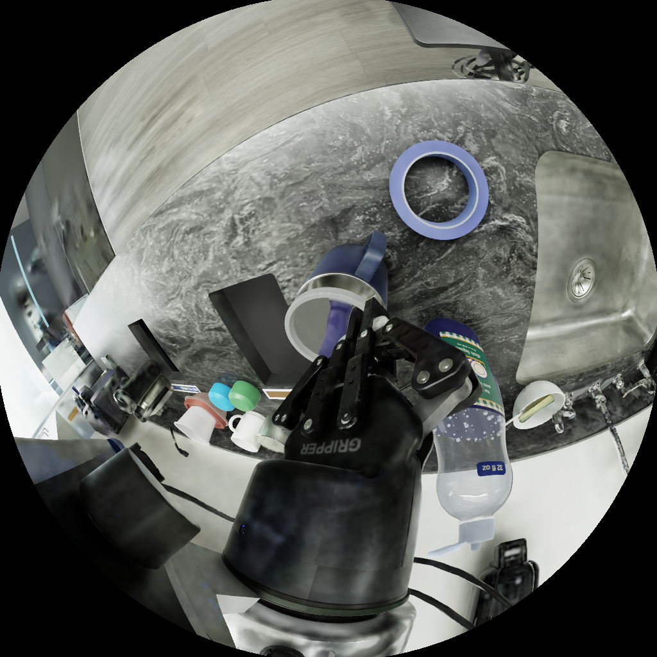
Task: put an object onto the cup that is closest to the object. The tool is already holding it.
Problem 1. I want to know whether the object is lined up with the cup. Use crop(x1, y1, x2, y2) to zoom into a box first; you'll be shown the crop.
crop(240, 250, 420, 430)
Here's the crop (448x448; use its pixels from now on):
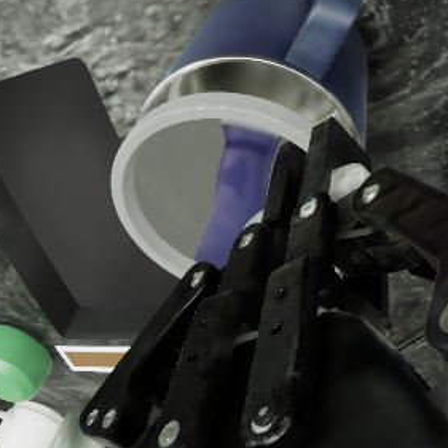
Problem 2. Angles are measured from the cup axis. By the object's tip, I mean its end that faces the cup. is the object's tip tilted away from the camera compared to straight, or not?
no
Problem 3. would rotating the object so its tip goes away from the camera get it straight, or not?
yes
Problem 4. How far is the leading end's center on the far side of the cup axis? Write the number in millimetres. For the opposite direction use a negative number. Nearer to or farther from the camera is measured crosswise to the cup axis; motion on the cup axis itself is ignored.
6
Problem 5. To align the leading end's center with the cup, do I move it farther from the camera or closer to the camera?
closer
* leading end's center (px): (236, 200)
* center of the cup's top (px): (245, 167)
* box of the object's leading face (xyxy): [119, 91, 362, 284]
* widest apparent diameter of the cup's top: 236 px
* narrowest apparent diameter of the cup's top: 194 px
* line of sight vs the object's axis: 43.8°
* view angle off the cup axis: 35.6°
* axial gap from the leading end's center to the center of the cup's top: 12 mm
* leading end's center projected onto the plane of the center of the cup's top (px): (243, 181)
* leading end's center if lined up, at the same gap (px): (238, 187)
